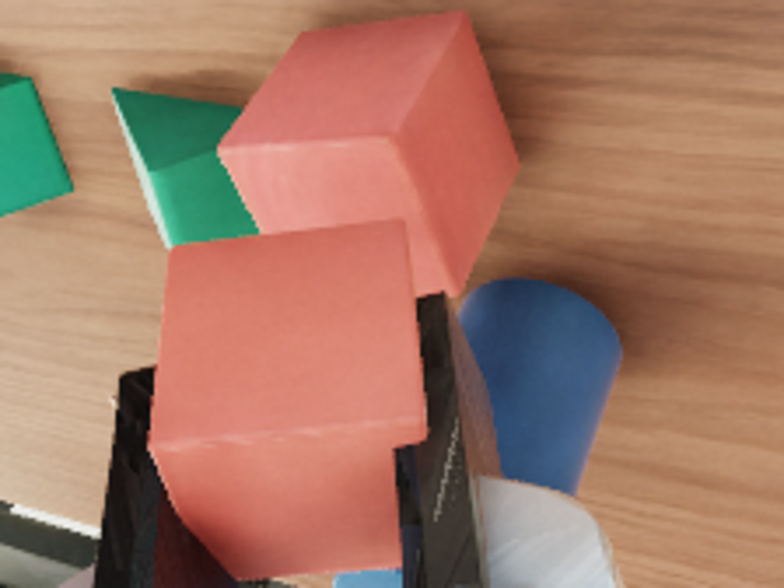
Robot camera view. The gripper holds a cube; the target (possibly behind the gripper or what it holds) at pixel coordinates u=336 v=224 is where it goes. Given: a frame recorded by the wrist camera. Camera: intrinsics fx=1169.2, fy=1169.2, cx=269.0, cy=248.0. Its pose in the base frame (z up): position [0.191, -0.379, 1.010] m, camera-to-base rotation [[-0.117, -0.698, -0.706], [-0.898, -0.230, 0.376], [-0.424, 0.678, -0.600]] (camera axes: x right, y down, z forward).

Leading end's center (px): (303, 308)
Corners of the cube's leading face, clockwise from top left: (166, 242), (407, 213), (426, 368), (216, 389)
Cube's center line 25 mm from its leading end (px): (308, 479)
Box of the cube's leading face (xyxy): [166, 213, 426, 389]
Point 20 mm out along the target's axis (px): (277, 324)
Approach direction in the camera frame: [0.42, -0.68, 0.60]
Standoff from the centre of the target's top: 21 mm
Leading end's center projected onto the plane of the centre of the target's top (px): (367, 198)

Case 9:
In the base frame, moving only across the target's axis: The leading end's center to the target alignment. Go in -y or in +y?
+y

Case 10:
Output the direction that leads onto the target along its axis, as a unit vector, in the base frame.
[0.00, 0.00, -1.00]

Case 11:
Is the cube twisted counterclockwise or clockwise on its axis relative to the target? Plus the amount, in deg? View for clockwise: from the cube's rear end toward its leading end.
Clockwise, 15.8°

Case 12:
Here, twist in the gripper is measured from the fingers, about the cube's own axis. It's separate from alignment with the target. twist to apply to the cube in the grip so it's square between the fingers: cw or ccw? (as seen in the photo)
ccw

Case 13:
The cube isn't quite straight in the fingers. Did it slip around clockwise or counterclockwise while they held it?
It slipped around clockwise, 12.3 degrees.

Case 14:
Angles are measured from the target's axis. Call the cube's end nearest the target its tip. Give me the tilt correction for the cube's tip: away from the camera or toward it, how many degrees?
Toward the camera, 9.8°

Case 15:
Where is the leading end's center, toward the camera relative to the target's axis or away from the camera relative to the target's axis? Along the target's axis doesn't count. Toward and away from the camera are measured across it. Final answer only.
Toward

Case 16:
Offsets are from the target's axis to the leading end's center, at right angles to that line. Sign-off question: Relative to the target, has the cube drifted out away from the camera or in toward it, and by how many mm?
In toward the camera, 8 mm

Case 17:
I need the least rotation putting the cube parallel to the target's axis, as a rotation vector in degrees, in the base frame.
[-25, 1, 0]

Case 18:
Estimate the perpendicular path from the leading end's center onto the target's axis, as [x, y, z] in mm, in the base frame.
[-6.5, 5.2, 0.0]

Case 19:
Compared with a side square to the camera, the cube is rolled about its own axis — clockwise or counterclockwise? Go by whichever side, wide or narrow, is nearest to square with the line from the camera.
Counterclockwise

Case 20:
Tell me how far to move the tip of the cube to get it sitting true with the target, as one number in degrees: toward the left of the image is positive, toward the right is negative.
-23.3°

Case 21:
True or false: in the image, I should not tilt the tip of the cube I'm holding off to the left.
True

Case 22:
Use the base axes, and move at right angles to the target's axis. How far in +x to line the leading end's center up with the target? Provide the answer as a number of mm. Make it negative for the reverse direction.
-7
